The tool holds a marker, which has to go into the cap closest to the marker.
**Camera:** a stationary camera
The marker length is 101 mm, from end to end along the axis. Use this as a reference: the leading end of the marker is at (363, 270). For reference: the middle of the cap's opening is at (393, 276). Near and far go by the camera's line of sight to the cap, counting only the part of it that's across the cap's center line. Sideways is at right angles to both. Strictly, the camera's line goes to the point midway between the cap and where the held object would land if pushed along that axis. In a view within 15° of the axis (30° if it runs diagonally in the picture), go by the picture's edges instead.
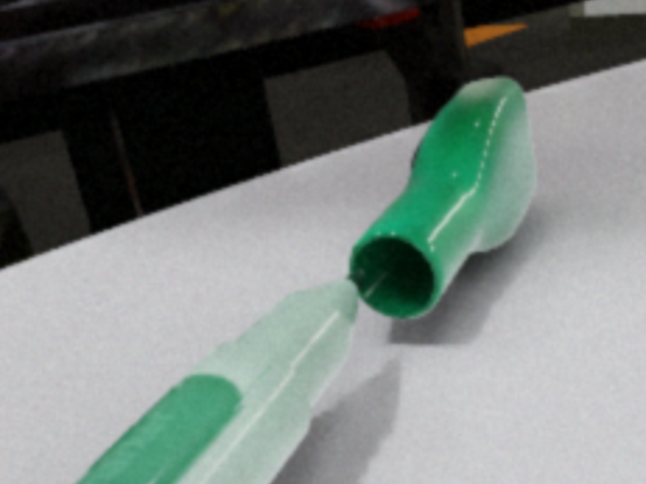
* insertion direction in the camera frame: [0.38, -0.44, 0.81]
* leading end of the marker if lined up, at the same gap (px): (385, 287)
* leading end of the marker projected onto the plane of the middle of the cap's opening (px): (371, 260)
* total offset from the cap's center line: 2.8 mm
